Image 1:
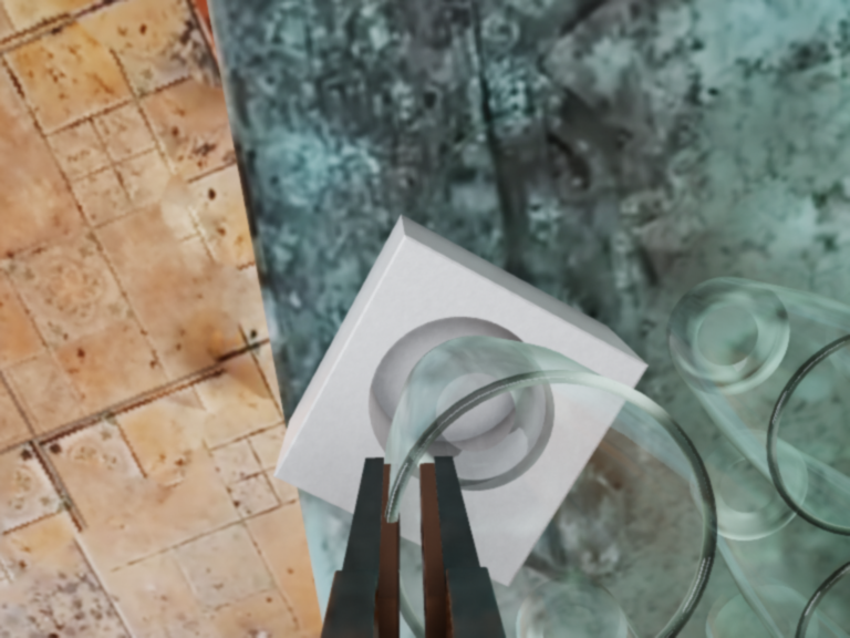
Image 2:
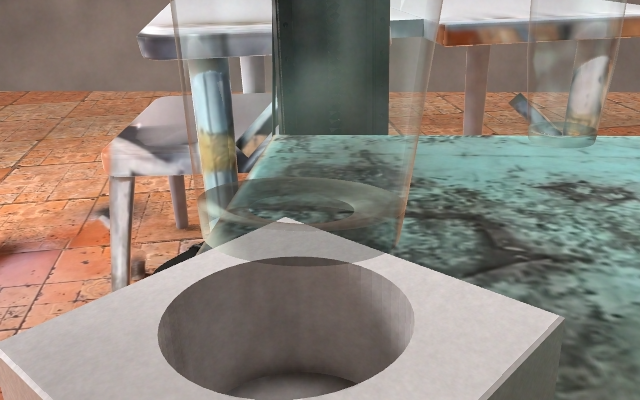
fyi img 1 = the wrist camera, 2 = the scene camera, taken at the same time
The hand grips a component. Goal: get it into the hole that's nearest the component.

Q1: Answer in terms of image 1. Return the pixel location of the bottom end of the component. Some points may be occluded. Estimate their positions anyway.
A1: (473, 408)

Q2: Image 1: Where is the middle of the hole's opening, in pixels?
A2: (458, 403)

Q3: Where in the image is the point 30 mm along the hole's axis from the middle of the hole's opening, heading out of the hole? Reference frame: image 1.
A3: (467, 439)

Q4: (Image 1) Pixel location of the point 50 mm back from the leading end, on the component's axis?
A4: (501, 453)

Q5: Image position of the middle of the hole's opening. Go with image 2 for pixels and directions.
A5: (287, 314)

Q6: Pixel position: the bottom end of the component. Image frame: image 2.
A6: (301, 231)

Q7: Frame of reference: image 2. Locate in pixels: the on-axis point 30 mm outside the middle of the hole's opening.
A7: (280, 196)

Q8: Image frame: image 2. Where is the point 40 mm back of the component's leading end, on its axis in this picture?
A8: (306, 53)

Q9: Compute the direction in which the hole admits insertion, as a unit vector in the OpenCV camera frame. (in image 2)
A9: [0.03, 0.93, 0.37]

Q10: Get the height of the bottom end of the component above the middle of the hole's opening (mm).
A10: 19.1 mm

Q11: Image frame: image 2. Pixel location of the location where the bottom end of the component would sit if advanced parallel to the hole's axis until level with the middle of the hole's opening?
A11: (304, 303)

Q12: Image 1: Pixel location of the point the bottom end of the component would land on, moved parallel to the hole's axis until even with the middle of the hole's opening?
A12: (466, 387)

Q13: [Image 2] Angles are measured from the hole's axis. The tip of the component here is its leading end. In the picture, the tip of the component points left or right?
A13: left

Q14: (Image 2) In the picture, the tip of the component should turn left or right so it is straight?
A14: right

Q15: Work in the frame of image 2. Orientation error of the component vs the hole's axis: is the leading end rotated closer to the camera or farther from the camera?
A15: closer

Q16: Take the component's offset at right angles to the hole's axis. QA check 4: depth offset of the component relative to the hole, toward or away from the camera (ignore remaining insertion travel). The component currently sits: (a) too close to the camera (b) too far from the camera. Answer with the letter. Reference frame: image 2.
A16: b

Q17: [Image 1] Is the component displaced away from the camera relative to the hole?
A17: No

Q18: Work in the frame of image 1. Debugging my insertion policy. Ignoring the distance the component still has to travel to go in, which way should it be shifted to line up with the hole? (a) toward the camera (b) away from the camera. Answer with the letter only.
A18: b
